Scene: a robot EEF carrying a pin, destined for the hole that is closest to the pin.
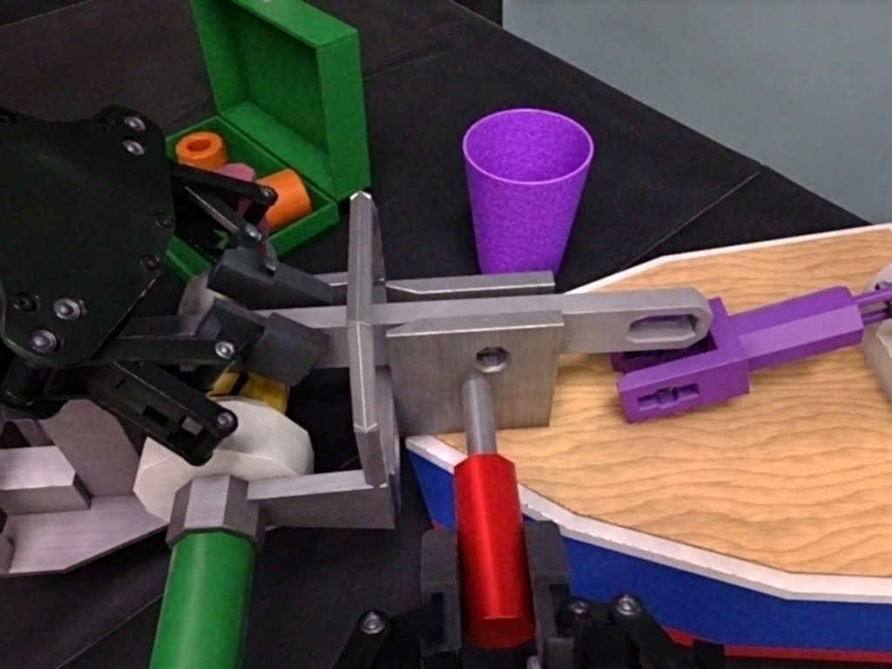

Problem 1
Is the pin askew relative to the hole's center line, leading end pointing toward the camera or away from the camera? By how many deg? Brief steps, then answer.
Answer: Leading end at [475, 376]
50 mm back along its center line: [489, 528]
If it were straight, that would be at [492, 535]
The difference has a component of 6.8 px toward the camera
At about 1.81 px/mm, that's 6.8 / 1.81 = 3.8 mm
Its back end leans asin(3.8 / 50) = 4° that way, so its leading end points away from the camera
=> away, 4°
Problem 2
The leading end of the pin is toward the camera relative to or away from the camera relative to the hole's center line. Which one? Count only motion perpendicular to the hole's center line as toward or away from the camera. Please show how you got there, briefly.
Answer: Leading end at [475, 376], hole at [492, 359]
Gap along the axis ≈ 2.3 mm
Pushed straight in, it lands at [474, 370]
Its miss has a component of 9.3 px away from the camera
Scale that way ≈ 2.11 px/mm
Offset = 9.3 / 2.11 = 4.4 mm
=> away
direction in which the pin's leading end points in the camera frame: [-0.04, -0.70, 0.71]
